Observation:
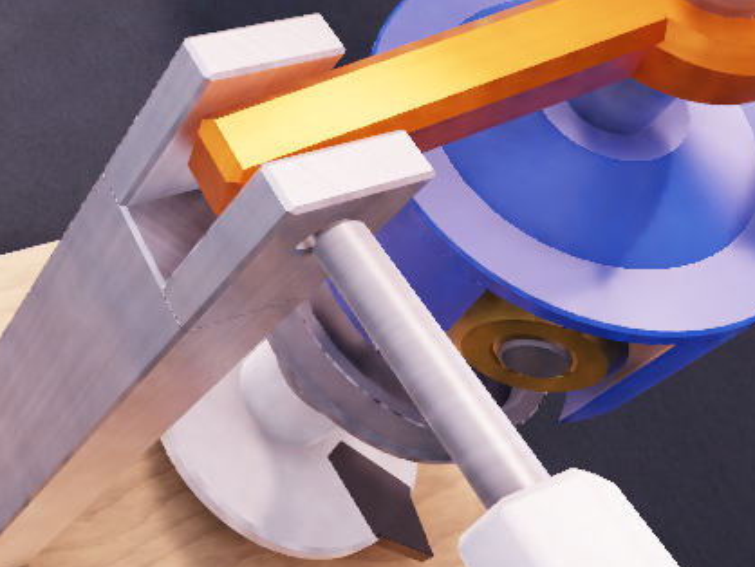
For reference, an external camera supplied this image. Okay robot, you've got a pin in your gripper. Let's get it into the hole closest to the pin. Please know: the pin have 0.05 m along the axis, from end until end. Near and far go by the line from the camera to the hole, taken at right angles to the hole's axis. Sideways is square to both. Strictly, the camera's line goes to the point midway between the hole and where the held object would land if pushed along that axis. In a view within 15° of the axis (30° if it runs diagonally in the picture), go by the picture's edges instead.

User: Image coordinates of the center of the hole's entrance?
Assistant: (322, 237)
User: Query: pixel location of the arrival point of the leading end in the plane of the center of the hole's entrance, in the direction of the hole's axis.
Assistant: (324, 217)
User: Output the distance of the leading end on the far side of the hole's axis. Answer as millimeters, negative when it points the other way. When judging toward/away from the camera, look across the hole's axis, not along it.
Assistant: -6.7
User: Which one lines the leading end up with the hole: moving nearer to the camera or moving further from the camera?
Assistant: Further
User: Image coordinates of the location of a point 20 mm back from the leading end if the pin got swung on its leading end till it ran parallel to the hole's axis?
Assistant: (457, 429)
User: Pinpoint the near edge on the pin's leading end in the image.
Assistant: (327, 221)
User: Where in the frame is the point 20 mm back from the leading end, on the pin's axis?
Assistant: (464, 416)
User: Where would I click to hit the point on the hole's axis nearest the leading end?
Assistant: (332, 252)
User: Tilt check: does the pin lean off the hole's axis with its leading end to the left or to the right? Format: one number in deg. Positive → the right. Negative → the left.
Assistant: -3
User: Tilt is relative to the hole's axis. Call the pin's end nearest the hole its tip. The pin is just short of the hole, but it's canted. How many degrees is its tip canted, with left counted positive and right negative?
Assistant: +3°
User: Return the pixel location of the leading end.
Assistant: (334, 232)
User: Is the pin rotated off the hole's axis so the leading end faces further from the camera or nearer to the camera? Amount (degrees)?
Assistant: Further, 11°
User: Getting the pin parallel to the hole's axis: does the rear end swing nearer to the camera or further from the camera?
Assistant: Further
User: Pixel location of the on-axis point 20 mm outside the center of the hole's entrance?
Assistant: (437, 422)
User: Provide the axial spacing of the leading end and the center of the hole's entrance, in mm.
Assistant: 1.8 mm
